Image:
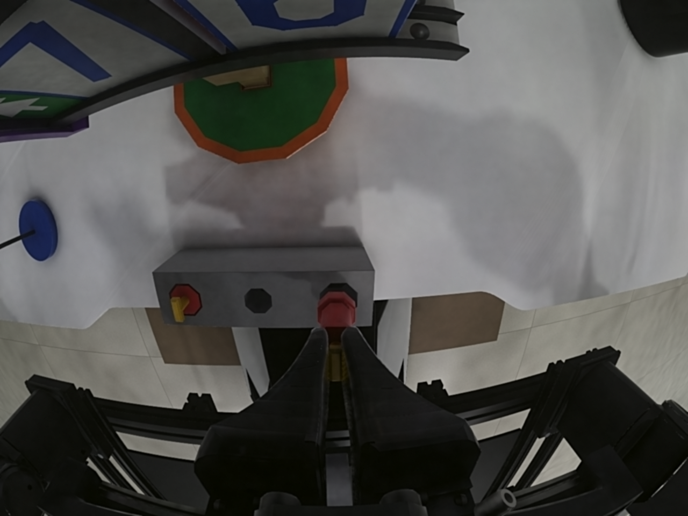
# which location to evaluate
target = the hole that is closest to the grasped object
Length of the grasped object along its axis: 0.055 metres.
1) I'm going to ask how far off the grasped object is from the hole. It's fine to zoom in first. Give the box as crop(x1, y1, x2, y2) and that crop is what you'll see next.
crop(240, 250, 420, 430)
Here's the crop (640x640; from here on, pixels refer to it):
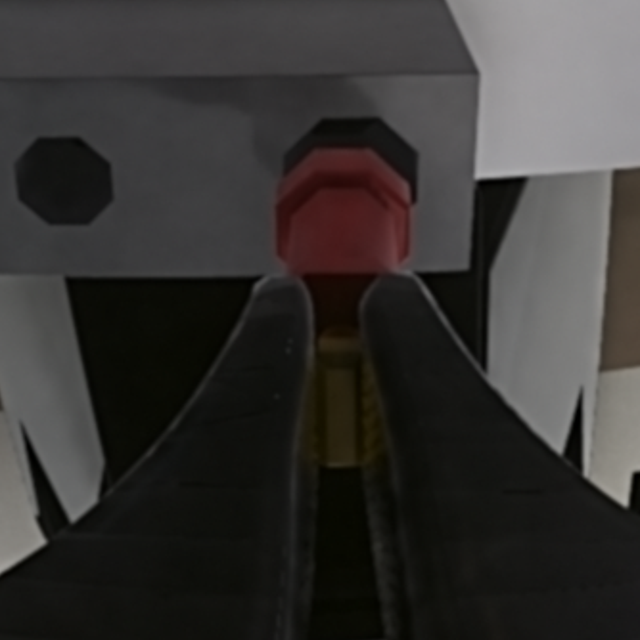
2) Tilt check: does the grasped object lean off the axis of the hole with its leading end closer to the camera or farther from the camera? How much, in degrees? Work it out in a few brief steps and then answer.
If it were straight, the grasped object would be seen about 29° from end-on
It's seen about 24° from end-on
Its back end leans 29 - 24 = 5° closer to the camera, so its leading end points farther from the camera
Answer: 5° farther
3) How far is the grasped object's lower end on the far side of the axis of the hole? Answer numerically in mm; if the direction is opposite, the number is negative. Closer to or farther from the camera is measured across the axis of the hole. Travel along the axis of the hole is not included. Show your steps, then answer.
Leading end at (343,206), hole at (350,179)
Gap along the axis ≈ 12.6 mm
Pushed straight in, it lands at (338,168)
Its miss has a component of 12.3 px closer to the camera
Scale that way ≈ 5.6 px/mm
Offset = 12.3 / 5.6 = 2.2 mm
Answer: -2.2
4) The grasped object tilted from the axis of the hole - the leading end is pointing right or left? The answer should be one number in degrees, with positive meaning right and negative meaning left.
3
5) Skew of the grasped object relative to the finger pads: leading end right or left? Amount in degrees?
1° right
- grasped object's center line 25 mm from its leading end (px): (342,284)
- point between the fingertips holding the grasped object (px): (340,347)
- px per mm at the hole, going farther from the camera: 5.6
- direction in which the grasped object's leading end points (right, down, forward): [-0.02, -0.25, 0.97]
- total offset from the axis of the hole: 2.8 mm
